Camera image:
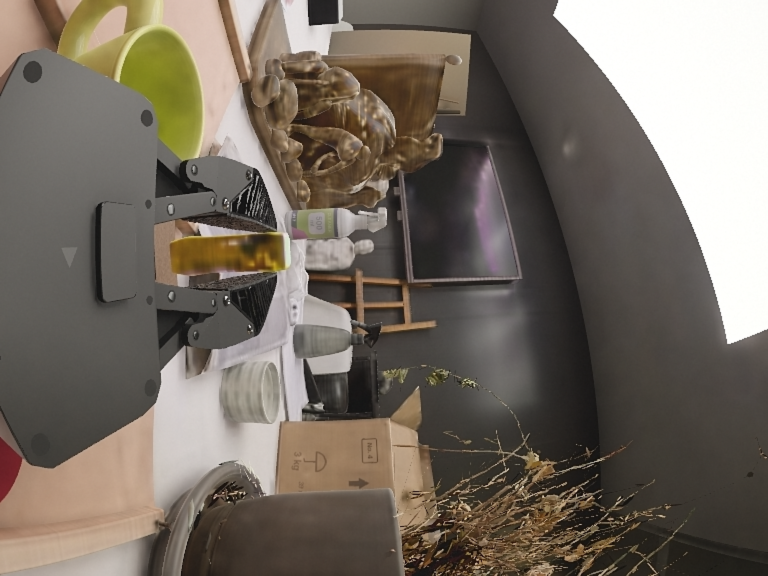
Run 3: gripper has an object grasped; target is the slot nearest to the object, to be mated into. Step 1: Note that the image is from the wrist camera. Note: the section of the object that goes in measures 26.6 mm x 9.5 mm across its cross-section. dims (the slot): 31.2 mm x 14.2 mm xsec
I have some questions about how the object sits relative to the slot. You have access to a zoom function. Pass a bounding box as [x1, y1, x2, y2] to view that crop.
[120, 150, 350, 380]
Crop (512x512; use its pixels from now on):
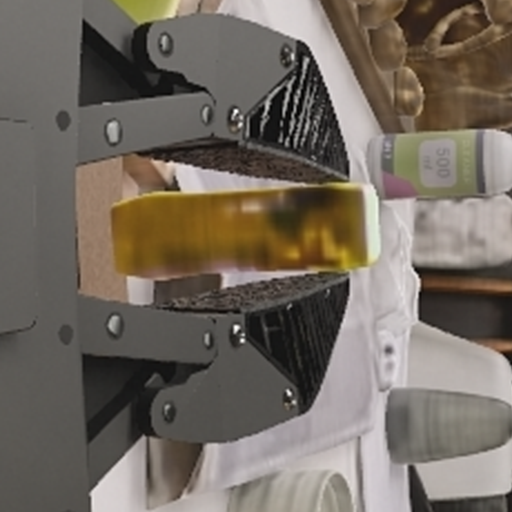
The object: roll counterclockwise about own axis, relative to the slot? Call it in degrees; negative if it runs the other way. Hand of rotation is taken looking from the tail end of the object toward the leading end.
4
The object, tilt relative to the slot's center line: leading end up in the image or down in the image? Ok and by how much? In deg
up, 1°
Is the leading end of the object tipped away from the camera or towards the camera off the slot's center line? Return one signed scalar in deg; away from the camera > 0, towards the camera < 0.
11
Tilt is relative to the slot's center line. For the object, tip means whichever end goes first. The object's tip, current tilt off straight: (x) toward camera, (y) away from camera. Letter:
y
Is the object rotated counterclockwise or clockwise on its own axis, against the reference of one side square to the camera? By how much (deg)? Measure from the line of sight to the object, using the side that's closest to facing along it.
counterclockwise, 4°
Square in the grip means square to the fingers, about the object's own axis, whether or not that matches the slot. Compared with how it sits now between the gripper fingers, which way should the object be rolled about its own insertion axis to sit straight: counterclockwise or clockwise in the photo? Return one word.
clockwise
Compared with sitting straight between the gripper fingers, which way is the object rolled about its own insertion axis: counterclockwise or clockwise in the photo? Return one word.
counterclockwise
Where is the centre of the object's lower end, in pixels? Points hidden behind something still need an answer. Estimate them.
(118, 238)
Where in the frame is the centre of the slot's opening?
(66, 245)
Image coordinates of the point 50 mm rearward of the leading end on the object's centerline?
(241, 231)
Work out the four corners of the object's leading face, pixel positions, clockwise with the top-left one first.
(106, 204), (125, 202), (131, 271), (113, 275)
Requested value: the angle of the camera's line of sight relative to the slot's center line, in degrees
53°
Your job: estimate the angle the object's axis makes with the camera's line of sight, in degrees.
46°
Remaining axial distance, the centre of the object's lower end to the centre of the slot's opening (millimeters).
21.3 mm
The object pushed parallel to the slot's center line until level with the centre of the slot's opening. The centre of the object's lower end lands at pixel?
(68, 243)
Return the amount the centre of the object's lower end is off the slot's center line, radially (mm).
1.7 mm
